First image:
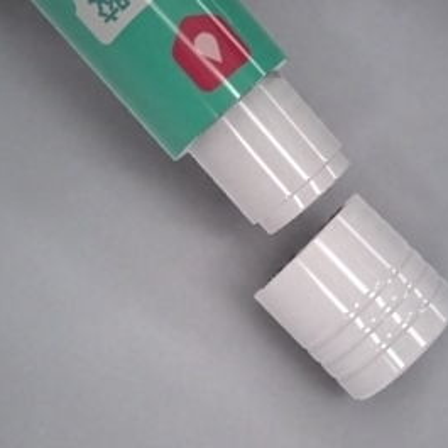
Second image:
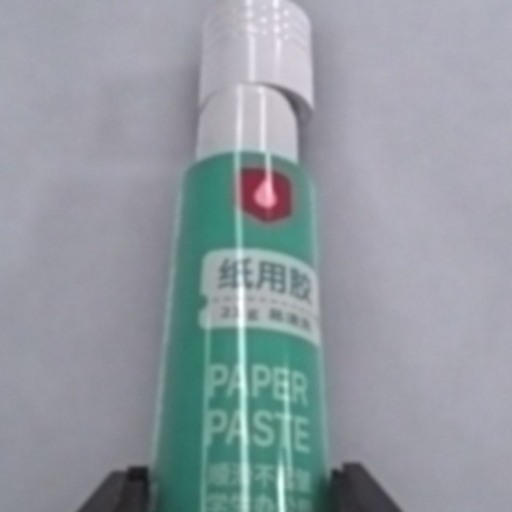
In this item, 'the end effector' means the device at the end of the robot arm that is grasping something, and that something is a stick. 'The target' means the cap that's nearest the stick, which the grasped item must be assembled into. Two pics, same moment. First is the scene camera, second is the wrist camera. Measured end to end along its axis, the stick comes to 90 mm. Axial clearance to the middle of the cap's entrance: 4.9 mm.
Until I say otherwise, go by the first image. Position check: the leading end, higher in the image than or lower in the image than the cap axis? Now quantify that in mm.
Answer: 6.1 mm higher
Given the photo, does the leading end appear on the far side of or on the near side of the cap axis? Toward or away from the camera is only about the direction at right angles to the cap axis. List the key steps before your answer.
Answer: The first image: leading end at [309, 198], cap at [304, 244]
The second image: leading end at [248, 112], cap at [255, 116]
Let g be the gap along the axis, d the offset away from the first image's camera, and s the offset downward in the first image
s ≈ -6.1 mm
In the first image it looks 4.8 mm out along the axis: 1.0 g + 0.02 d = 4.8
In the second image it looks -1.6 mm across the axis (right is positive): -0.52 d + 0.86 s = -1.6
Solving: g = 4.9 mm, d = -7.0 mm
Final answer: Near side
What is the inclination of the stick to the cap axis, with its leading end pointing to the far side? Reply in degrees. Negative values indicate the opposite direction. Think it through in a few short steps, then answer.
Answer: Leading end at [309, 198]
30 mm back along its center line: [187, 59]
If it were straight, that would be at [180, 70]
The difference has a component of 4.3 px to the near side
At about 1.4 px/mm, that's 4.3 / 1.4 = 3.1 mm
Its back end leans asin(3.1 / 30) = 6° that way, so its leading end points to the far side
Final answer: 6
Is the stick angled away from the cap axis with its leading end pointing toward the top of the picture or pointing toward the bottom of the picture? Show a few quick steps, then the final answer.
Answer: Leading end at [309, 198]
30 mm back along its center line: [187, 59]
If it were straight, that would be at [180, 70]
The difference has a component of 11.6 px toward the top of the picture
At about 6.15 px/mm, that's 11.6 / 6.15 = 1.9 mm
Its back end leans asin(1.9 / 30) = 4° that way, so its leading end points toward the bottom of the picture
Final answer: Down
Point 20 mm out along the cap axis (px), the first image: [222, 163]
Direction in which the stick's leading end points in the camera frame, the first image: [0.66, 0.74, 0.10]
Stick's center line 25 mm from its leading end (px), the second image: [245, 217]
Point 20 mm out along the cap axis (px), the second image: [254, 198]
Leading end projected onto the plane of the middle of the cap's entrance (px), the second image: [248, 92]
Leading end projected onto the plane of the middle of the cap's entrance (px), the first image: [330, 219]
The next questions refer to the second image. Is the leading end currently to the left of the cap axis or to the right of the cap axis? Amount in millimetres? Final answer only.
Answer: 1.7 mm left
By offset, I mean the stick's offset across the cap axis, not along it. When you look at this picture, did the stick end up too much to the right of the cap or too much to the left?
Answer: left
